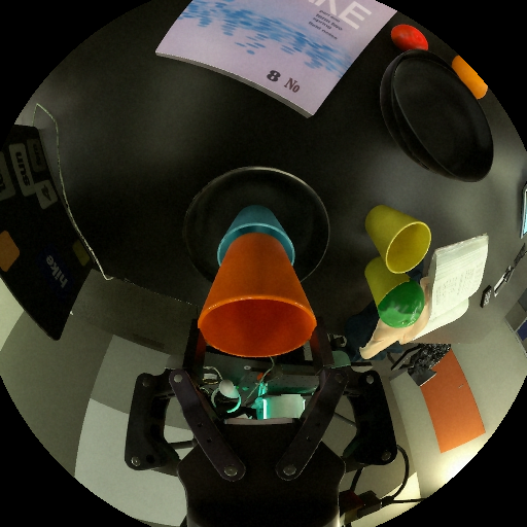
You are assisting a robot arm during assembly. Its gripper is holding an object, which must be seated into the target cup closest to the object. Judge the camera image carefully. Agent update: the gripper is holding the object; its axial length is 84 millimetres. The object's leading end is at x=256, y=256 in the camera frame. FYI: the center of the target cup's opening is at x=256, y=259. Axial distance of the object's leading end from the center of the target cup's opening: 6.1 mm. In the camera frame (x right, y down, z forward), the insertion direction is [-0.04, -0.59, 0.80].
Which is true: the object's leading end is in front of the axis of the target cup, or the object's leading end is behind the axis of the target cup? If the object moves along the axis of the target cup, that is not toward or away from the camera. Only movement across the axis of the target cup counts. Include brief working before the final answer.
Leading end at x=256, y=256, target cup at x=256, y=259
Gap along the axis ≈ 6.1 mm
Pushed straight in, it lands at x=256, y=252
Its miss has a component of 6.4 px toward the viewer
Scale that way ≈ 0.84 px/mm
Offset = 6.4 / 0.84 = 7.6 mm
Answer: in front
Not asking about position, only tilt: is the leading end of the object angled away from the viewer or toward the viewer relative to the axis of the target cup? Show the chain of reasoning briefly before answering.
Leading end at x=256, y=256
50 mm back along its center line: x=256, y=296
If it were straight, that would be at x=256, y=293
The difference has a component of 2.6 px away from the viewer
At about 0.92 px/mm, that's 2.6 / 0.92 = 2.8 mm
Its tail end leans asin(2.8 / 50) = 3° that way, so its leading end points toward the viewer
Answer: toward
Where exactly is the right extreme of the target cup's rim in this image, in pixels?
x=292, y=258
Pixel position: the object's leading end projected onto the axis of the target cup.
x=256, y=262
